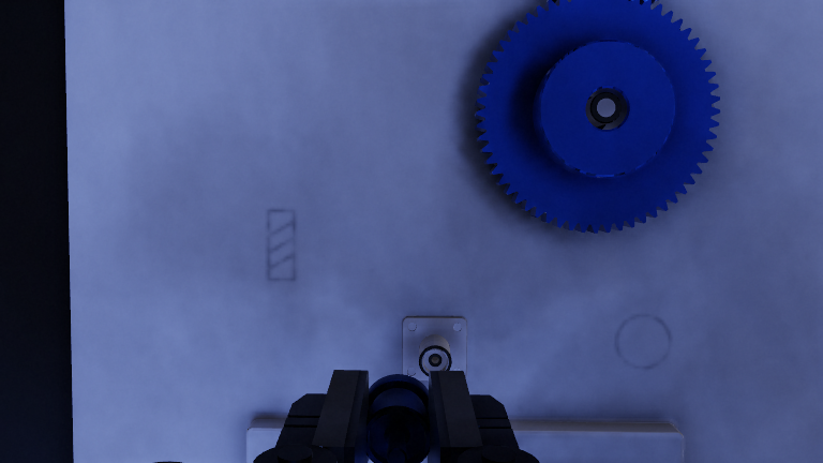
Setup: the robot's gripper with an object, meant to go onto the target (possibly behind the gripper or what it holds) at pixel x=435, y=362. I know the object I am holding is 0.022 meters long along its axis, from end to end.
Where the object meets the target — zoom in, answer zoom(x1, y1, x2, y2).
zoom(310, 253, 520, 463)
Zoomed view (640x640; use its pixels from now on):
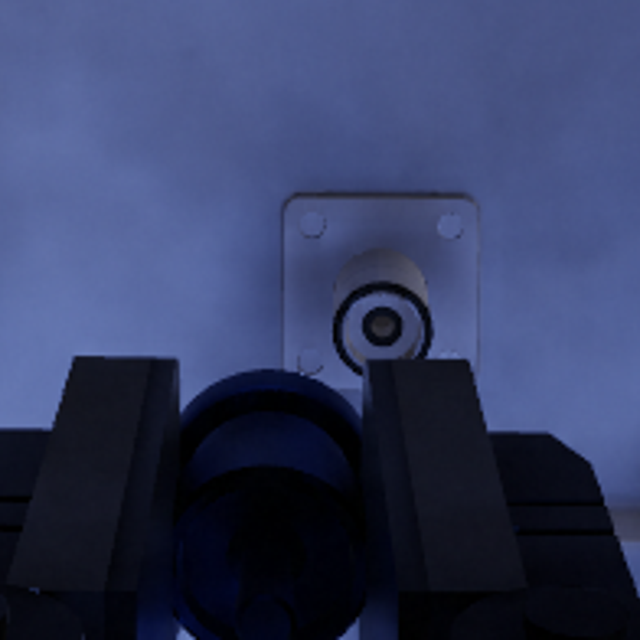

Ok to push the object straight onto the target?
No. Tilt the object's back end 8° toward the top of the picture, pivoting on its leading end. Move the object 8 mm to the right and 2 mm toward the top of the picture. Then guide it straight on.

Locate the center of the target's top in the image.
(383, 332)

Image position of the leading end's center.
(269, 465)

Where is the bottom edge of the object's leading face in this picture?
(270, 564)

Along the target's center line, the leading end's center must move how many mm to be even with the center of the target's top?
Hard to tell from nearly end-on: probably 17 to 38 mm. A side view would settle it.

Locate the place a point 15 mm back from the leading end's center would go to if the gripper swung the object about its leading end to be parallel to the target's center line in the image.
(262, 533)

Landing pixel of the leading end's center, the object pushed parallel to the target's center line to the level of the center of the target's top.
(283, 351)
